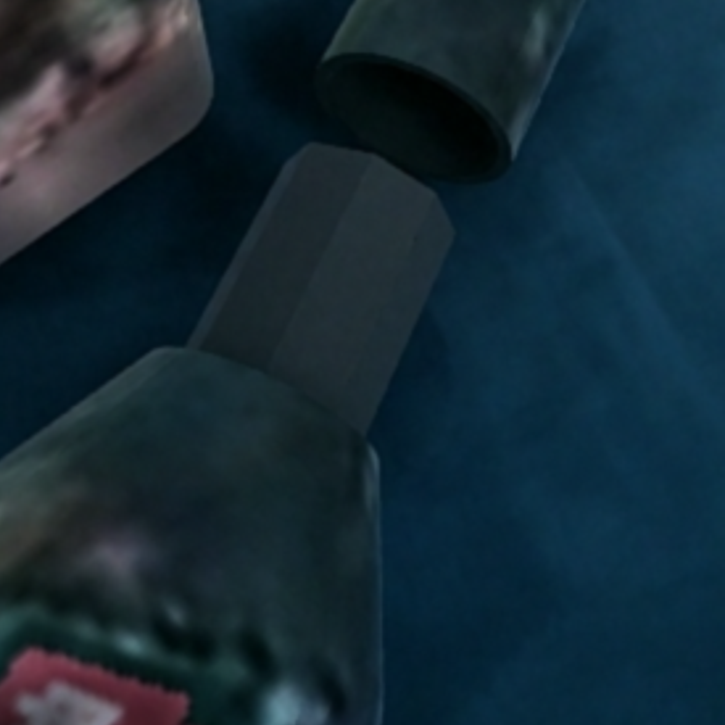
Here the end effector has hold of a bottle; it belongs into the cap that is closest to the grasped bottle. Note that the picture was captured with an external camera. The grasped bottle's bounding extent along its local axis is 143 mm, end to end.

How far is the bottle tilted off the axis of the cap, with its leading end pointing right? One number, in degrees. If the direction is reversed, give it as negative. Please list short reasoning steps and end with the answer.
Leading end at (370, 197)
50 mm back along its center line: (168, 598)
If it were straight, that would be at (167, 598)
The difference has a component of 1.3 px right
At about 9.8 px/mm, that's 1.3 / 9.8 = 0.1 mm
Its tail end leans asin(0.1 / 50) = 0° that way
=> 0
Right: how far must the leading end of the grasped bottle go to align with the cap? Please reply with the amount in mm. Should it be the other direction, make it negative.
+0.4
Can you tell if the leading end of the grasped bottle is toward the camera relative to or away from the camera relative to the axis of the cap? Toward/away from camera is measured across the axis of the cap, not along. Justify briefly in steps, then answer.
Leading end at (370, 197), cap at (411, 121)
Gap along the axis ≈ 12.5 mm
Pushed straight in, it lands at (411, 115)
Its miss has a component of 5.8 px toward the camera
Scale that way ≈ 3.67 px/mm
Offset = 5.8 / 3.67 = 1.6 mm
=> toward
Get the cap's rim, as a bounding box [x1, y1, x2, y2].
[327, 62, 499, 176]
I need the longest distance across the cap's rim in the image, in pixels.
188 px
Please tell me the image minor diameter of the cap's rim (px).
87 px
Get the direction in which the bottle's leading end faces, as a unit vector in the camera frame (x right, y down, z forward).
[0.37, -0.77, 0.52]
